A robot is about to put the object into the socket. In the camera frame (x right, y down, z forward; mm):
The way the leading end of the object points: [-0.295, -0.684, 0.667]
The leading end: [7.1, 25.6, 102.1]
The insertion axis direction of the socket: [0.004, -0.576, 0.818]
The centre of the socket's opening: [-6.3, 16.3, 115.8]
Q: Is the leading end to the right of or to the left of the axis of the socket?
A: Right
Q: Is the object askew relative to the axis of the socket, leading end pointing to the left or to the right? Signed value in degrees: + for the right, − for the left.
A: -17
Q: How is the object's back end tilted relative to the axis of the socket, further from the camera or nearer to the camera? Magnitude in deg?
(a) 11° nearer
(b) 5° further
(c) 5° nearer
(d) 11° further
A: d
